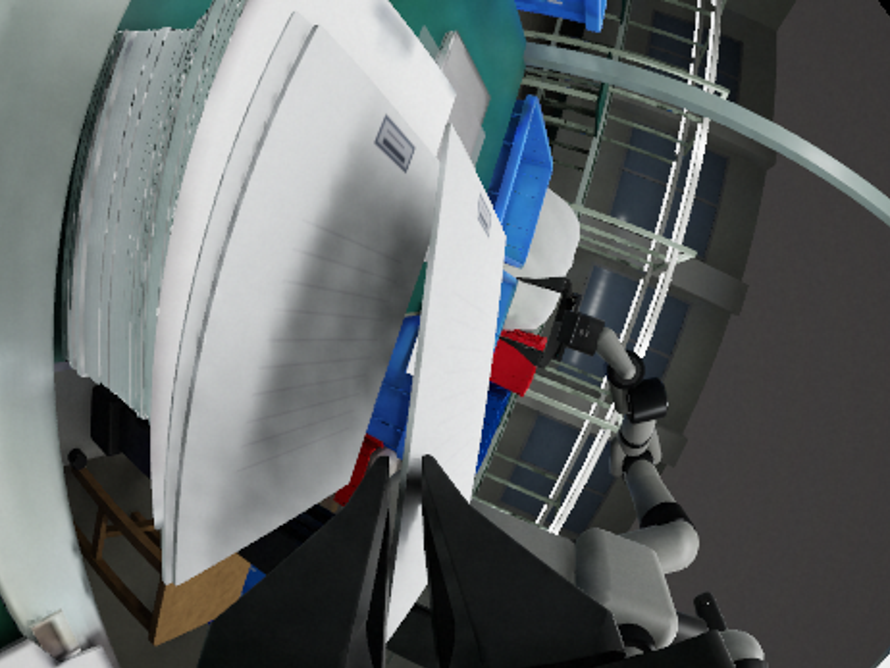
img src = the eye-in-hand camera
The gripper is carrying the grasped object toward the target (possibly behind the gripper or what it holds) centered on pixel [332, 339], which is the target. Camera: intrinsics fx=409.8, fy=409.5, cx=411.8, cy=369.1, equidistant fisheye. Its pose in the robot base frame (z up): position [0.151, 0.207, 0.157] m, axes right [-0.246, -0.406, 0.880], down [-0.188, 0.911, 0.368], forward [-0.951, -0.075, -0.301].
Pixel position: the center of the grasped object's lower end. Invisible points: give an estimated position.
(460, 390)

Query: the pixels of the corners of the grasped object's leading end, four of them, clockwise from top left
(444, 122), (502, 235), (462, 522), (378, 644)

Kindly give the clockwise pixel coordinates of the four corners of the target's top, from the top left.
(318, 21), (452, 179), (349, 483), (175, 588)

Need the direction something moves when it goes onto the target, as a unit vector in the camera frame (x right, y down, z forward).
[-0.88, -0.37, 0.30]

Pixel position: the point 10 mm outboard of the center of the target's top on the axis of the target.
(357, 349)

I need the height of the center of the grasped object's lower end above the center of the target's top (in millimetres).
39.1 mm

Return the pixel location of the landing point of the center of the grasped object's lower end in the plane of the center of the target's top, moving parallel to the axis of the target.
(371, 353)

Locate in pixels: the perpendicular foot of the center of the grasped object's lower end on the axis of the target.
(440, 384)

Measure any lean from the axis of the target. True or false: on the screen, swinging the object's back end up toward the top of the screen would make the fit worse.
True

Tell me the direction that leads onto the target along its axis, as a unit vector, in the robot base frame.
[0.00, 0.00, -1.00]

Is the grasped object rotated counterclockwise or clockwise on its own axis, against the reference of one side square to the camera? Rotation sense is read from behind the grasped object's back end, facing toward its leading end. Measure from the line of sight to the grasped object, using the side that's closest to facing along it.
counterclockwise

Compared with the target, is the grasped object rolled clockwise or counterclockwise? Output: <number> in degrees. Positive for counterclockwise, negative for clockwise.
-3

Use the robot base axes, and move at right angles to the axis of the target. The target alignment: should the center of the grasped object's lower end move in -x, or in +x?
+x

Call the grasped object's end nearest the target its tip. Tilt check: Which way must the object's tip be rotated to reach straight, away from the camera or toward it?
The tip must be rotated 3° toward the camera.

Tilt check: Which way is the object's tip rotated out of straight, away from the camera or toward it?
The tip is rotated 3° away from the camera.

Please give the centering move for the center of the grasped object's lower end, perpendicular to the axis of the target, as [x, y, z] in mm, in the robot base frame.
[34.2, 3.1, 0.0]

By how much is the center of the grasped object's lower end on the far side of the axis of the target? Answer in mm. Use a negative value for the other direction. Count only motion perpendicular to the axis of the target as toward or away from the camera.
+34.3

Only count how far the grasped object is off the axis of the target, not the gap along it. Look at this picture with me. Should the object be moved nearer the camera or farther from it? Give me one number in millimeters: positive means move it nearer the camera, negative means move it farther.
+34.3 mm

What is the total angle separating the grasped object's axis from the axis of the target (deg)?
14°
